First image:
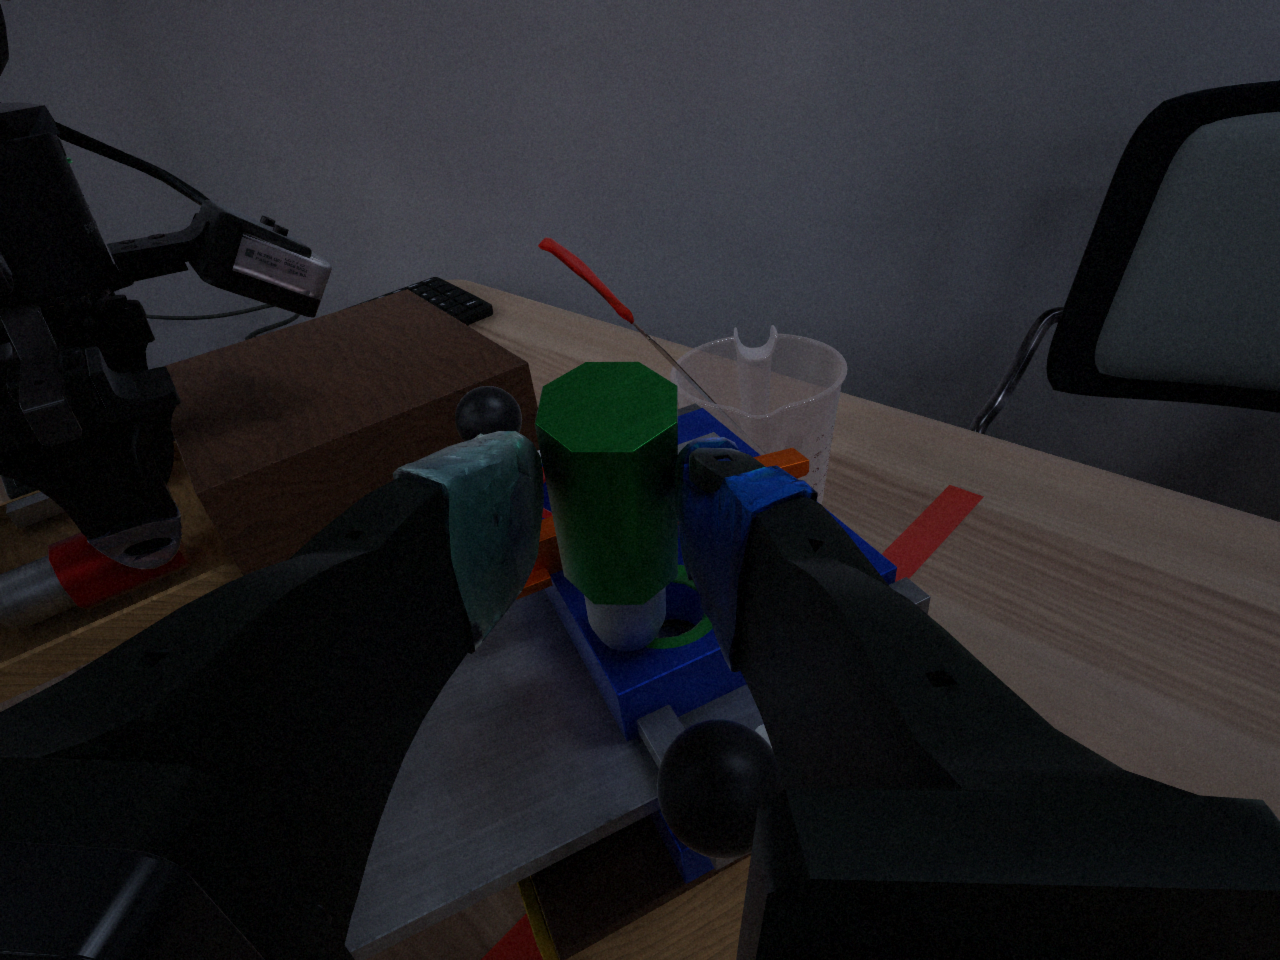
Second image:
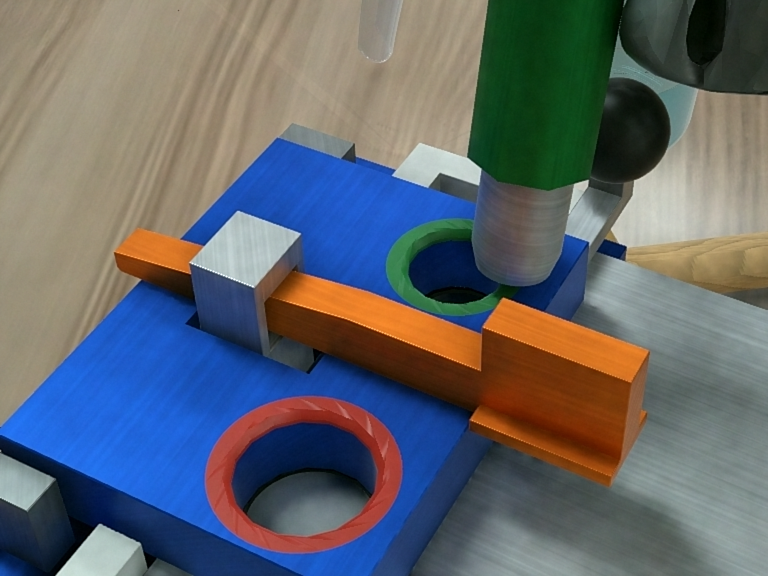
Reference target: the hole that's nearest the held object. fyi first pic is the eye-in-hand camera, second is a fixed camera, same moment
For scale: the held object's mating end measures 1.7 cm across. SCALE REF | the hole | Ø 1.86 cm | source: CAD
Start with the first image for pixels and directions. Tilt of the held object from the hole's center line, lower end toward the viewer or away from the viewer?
away

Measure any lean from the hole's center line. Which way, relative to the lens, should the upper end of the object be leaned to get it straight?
Away from the lens

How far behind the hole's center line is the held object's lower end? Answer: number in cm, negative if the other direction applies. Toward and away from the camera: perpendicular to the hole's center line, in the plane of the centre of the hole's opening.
-0.6

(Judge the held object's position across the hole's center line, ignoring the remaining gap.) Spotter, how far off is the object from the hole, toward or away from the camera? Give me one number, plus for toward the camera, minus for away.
+6 mm

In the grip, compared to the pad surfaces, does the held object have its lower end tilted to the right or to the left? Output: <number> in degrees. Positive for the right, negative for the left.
0.6

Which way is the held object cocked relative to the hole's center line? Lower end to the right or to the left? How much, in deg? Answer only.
2.8° left

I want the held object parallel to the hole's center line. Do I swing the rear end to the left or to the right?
left
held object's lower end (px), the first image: (627, 623)
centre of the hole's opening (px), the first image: (664, 603)
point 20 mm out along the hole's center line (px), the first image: (656, 537)
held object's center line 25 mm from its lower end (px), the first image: (621, 553)
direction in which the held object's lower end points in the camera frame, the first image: [0.04, 0.69, 0.72]
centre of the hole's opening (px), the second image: (456, 265)
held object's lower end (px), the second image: (512, 265)
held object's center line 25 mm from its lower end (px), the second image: (532, 150)
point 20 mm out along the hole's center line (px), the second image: (456, 185)
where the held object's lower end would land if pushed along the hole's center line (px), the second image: (512, 273)
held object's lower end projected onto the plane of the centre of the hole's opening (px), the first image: (628, 629)

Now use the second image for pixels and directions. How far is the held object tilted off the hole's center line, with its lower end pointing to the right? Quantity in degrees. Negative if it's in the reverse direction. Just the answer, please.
-6.1

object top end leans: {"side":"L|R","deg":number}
{"side":"R","deg":6.1}

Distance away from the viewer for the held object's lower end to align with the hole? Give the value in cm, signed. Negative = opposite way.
0.2

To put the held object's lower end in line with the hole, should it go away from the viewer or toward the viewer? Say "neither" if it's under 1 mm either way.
away
